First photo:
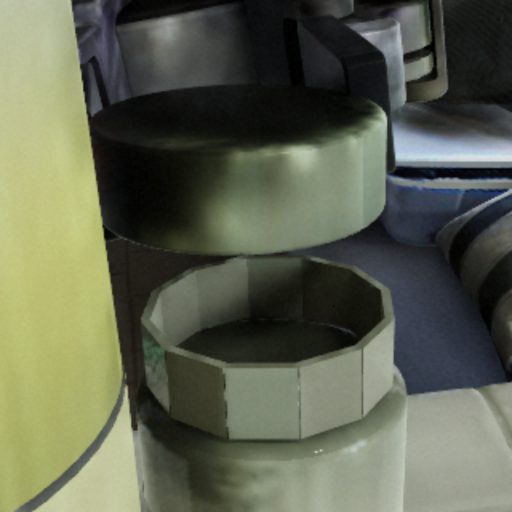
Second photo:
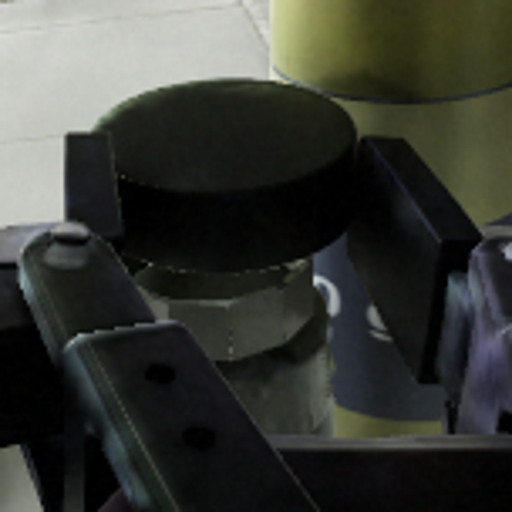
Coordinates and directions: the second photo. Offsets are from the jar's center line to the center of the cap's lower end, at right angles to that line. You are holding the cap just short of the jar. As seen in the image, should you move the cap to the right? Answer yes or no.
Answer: No
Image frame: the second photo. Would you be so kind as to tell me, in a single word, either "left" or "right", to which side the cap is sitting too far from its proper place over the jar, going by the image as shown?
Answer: right
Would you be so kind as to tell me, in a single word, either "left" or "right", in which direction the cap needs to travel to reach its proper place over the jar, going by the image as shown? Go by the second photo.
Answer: left
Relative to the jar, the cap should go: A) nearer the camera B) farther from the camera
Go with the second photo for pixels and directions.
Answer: B
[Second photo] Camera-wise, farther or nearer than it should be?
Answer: Nearer
